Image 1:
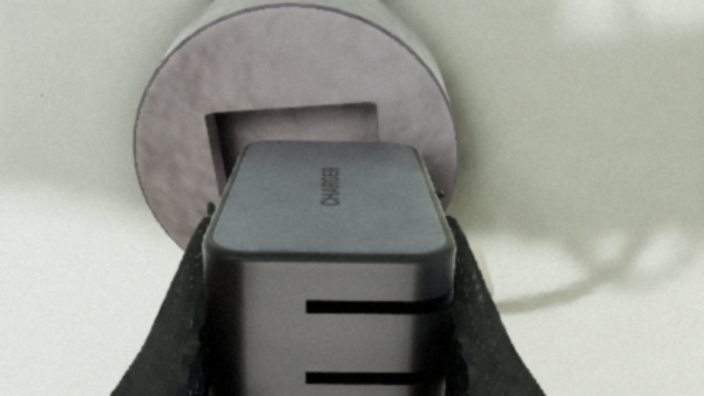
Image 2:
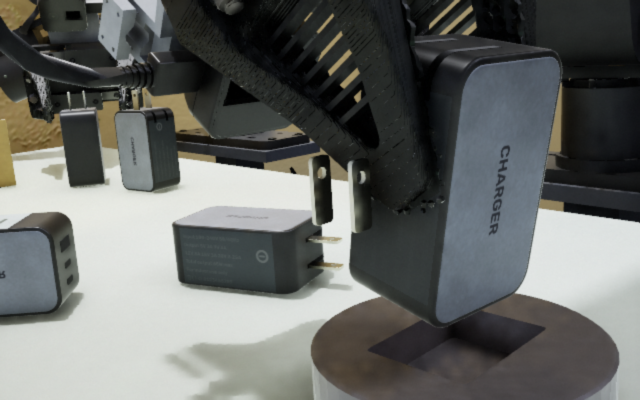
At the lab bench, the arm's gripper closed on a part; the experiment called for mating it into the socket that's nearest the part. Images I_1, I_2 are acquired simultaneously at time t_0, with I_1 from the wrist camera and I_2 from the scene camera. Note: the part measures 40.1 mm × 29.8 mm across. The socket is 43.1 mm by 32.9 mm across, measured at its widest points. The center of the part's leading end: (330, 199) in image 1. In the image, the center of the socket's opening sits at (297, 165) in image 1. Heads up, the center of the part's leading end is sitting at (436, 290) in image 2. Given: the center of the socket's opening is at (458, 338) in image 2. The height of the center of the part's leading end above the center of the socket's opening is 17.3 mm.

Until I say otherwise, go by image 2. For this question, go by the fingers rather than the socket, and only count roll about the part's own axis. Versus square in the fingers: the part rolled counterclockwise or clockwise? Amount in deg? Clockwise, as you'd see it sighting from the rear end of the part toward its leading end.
Clockwise, 1°

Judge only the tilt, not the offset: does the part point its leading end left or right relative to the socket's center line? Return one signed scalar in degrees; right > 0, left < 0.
-8

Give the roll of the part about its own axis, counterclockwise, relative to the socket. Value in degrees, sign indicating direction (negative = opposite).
-6

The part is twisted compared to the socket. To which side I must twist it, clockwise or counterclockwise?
Counterclockwise

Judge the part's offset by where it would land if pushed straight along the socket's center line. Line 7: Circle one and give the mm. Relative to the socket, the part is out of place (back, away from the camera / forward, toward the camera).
Forward, toward the camera, 6.9 mm

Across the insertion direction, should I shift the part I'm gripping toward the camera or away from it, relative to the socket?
I should shift it away from the camera.

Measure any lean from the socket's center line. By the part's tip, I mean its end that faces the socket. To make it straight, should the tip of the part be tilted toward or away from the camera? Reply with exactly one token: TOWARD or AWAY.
TOWARD
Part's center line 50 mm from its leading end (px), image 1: (328, 295)
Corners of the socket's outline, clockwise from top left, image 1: (203, 113), (376, 101), (383, 214), (224, 224)
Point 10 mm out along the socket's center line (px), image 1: (294, 184)
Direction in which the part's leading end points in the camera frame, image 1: [-0.02, -0.34, 0.94]
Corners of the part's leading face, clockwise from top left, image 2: (354, 285), (436, 255), (518, 294), (436, 333)
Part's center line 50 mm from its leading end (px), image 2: (458, 110)
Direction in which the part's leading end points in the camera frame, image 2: [-0.05, 0.93, 0.36]
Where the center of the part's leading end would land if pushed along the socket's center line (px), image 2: (438, 349)
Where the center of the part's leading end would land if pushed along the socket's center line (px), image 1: (331, 166)
